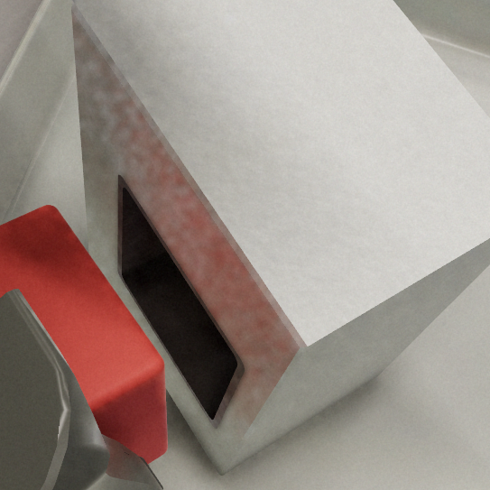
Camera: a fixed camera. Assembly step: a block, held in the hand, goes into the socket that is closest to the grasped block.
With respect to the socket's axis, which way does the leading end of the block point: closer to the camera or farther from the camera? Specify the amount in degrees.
1 degree farther
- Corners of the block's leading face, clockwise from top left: (52, 197), (169, 362), (171, 451), (77, 311)
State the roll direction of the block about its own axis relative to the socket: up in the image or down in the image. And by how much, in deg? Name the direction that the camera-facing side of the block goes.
9 degrees up
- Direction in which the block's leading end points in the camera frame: [0.80, -0.45, 0.40]
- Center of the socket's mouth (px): (171, 313)
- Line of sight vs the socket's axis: 76 degrees
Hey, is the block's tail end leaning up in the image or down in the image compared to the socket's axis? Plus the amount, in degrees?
1 degree down
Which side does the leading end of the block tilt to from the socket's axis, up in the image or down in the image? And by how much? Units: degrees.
1 degree up
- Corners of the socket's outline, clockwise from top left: (122, 183), (238, 362), (212, 421), (121, 276)
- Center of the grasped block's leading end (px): (115, 333)
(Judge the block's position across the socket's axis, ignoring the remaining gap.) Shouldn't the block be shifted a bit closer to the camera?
No
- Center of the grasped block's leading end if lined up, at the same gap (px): (116, 342)
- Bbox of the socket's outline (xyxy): [121, 183, 238, 421]
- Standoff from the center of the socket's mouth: 11.3 mm
